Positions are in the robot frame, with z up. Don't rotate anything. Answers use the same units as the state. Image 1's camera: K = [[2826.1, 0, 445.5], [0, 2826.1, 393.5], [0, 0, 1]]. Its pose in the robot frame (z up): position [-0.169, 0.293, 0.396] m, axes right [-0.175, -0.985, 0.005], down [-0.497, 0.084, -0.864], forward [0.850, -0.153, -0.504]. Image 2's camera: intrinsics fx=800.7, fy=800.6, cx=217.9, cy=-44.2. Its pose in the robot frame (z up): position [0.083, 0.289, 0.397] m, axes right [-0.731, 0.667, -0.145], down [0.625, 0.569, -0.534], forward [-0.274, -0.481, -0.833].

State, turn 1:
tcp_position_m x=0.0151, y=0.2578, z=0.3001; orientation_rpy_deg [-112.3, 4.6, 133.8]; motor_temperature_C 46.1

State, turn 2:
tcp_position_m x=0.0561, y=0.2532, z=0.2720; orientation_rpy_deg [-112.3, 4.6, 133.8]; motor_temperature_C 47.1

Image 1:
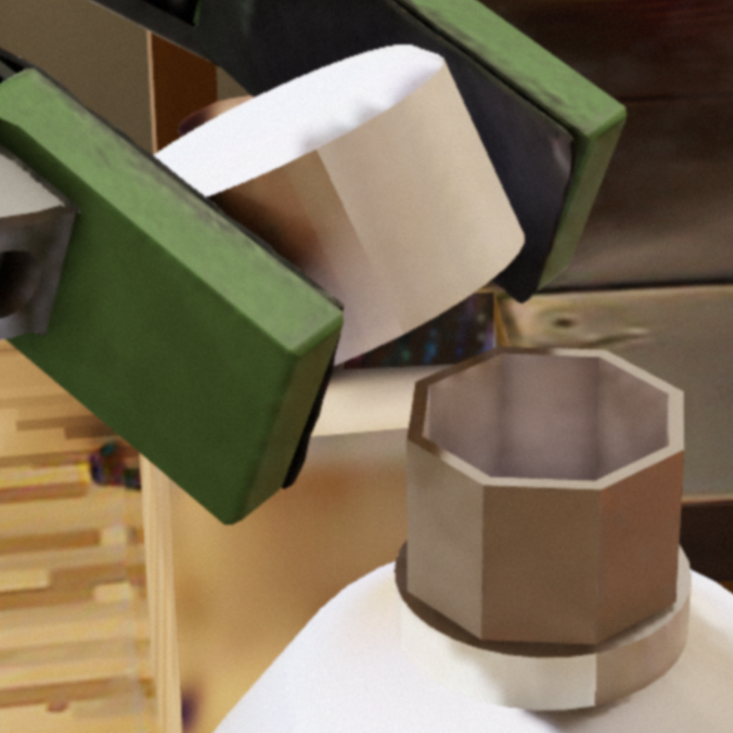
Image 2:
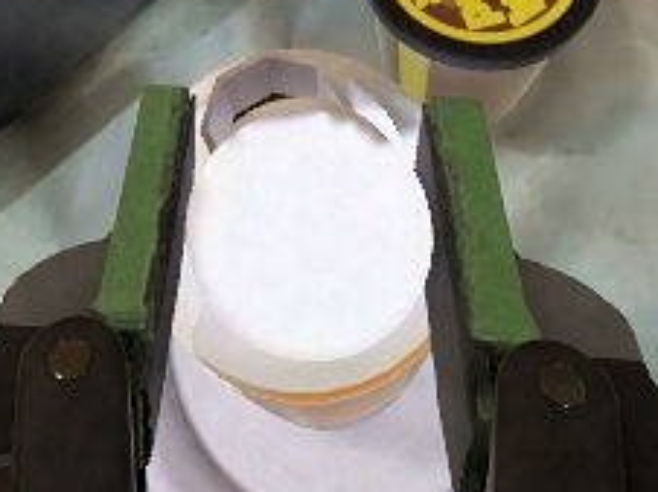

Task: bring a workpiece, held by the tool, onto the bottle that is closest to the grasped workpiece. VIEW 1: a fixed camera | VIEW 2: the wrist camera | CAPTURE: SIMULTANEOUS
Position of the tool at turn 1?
x=0.0151, y=0.2578, z=0.3001
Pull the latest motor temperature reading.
47.1 C
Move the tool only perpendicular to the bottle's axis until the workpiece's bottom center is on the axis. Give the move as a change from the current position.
x=-0.0083, y=-0.0159, z=0.0000
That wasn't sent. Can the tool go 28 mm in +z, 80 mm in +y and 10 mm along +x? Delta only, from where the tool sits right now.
x=0.0100, y=0.0800, z=0.0280
